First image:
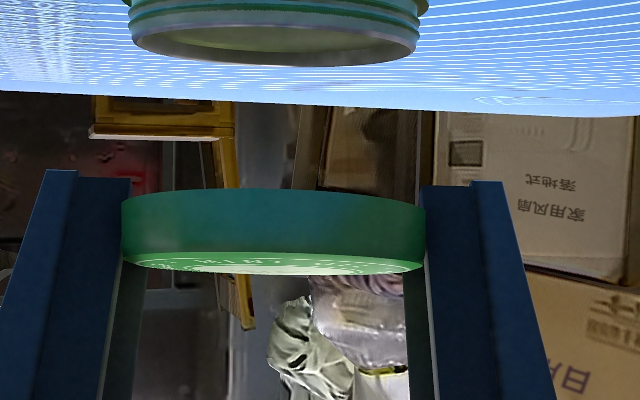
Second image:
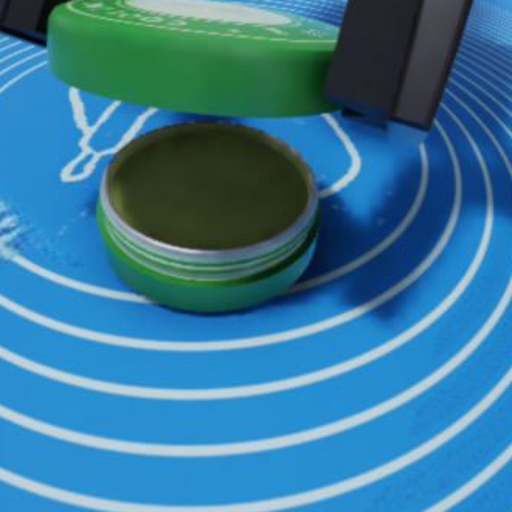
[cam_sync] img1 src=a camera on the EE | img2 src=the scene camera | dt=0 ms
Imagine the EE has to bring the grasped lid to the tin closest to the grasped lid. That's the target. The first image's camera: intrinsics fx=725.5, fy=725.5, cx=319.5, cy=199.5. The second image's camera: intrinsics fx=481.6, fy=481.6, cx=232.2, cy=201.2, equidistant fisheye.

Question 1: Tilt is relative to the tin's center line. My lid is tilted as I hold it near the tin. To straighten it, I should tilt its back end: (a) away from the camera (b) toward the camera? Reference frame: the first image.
a
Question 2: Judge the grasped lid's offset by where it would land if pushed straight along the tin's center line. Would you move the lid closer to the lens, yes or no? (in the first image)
Yes
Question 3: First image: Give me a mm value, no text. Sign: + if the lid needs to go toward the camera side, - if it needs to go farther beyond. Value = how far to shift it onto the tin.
4.6
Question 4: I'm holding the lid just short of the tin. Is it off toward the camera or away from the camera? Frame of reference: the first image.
It's off away from the camera.
